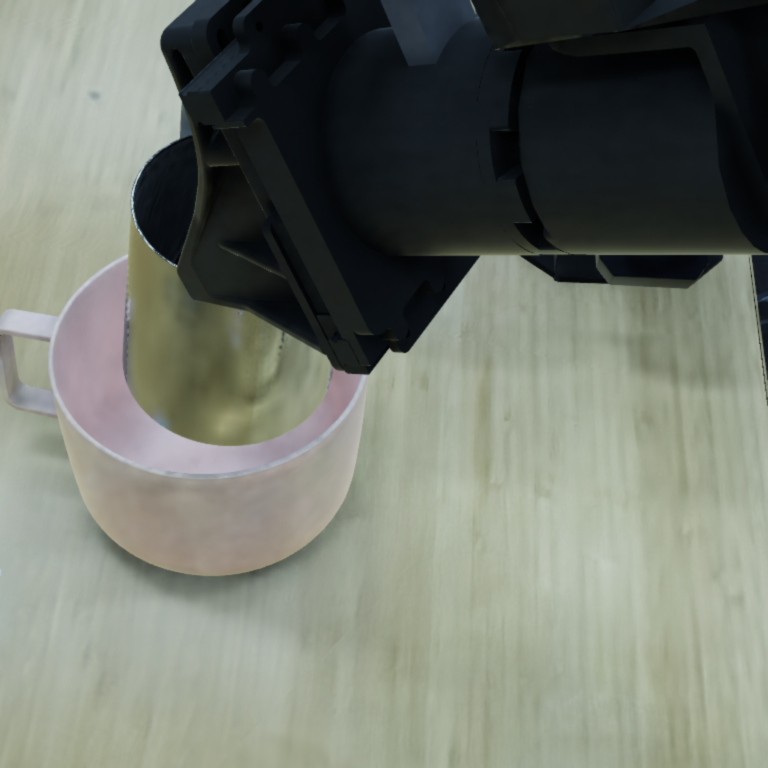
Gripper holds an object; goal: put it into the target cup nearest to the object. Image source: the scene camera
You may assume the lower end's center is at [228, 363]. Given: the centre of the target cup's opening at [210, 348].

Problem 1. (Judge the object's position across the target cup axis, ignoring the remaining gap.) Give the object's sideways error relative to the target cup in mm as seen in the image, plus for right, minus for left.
+6.3 mm
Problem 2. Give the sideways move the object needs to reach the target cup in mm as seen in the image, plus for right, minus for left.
-6.3 mm
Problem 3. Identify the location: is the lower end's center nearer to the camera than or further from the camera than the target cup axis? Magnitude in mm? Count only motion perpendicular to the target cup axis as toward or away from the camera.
Nearer, 34.0 mm
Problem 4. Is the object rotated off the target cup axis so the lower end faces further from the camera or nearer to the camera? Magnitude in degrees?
Further, 3 degrees
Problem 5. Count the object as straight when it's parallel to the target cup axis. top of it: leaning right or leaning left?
right
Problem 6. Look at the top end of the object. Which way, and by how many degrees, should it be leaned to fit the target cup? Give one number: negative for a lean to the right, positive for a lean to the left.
+3°
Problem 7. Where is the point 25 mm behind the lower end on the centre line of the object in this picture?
[230, 319]
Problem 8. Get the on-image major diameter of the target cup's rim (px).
313 px
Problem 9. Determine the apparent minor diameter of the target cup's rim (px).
234 px
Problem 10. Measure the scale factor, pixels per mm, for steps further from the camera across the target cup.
1.9
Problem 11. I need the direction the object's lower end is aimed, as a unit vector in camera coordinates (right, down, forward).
[-0.11, 0.60, 0.79]
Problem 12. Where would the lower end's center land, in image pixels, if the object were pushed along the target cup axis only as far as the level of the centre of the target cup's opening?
[230, 415]
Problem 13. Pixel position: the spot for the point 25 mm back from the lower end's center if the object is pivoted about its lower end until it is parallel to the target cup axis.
[226, 316]
